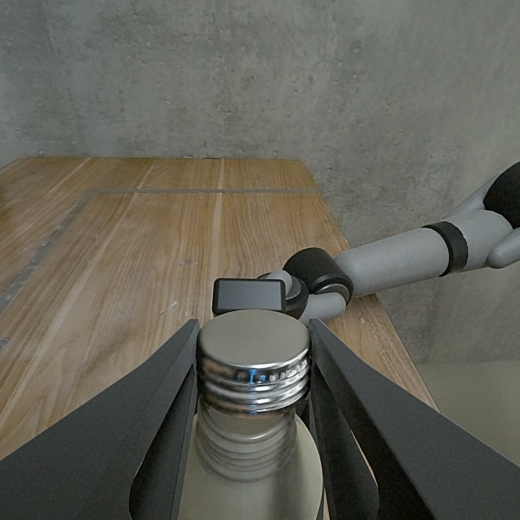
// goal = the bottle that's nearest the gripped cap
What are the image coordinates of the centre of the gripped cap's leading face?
(253, 377)

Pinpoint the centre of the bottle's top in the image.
(247, 392)

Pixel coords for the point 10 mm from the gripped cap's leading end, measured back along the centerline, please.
(254, 351)

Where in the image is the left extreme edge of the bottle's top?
(199, 391)

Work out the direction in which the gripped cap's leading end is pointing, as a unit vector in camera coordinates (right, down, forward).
[-0.01, 0.96, 0.29]

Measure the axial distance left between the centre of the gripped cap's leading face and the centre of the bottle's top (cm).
0.74

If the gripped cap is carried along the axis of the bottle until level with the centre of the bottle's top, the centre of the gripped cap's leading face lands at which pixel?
(253, 390)

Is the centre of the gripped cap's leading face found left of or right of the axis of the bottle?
Right

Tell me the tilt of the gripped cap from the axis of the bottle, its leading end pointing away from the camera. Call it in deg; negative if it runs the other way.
-17

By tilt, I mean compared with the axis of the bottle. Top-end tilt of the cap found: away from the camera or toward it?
The top end is tilted 17° away from the camera.

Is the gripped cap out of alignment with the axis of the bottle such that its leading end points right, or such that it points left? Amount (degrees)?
1° right

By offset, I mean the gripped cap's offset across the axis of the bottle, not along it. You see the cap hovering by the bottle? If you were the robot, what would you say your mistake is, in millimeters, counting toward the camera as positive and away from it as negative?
-1.0 mm

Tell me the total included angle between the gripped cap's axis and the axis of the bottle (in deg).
17
